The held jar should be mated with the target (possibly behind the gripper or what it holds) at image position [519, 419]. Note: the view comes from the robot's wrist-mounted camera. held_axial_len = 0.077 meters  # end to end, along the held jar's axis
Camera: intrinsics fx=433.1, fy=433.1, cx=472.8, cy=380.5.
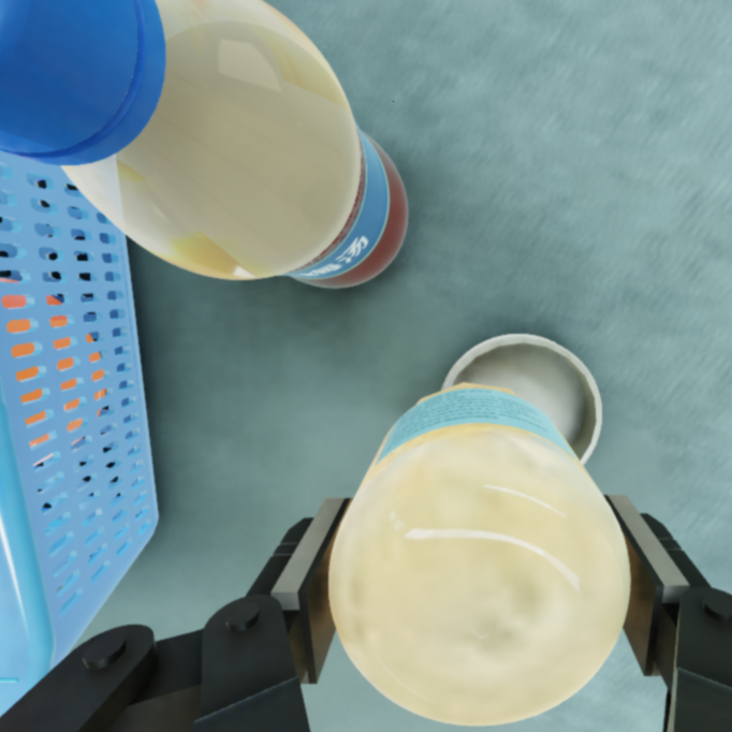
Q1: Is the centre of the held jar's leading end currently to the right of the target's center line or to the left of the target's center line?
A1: left
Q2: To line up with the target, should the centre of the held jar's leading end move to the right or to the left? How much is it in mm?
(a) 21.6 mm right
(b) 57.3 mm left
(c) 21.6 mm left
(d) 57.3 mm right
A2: a
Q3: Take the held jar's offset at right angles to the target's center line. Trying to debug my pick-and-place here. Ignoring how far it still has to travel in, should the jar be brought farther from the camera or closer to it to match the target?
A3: Closer
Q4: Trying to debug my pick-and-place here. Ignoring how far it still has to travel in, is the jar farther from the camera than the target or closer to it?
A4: Farther
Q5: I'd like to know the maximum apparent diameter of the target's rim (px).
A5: 153 px
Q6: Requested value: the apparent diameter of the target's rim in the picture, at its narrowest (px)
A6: 145 px
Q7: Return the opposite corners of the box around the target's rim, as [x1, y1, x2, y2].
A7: [443, 343, 596, 490]
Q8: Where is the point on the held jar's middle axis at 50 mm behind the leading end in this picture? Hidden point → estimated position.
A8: [477, 544]
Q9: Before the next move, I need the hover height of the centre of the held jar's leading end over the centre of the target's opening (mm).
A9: 24.4 mm
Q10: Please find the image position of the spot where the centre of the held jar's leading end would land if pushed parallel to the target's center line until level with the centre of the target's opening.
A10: [472, 442]
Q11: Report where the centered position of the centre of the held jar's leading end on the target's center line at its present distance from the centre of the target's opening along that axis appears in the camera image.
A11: [527, 438]
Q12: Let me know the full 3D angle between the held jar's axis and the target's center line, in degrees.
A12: 0.6 degrees
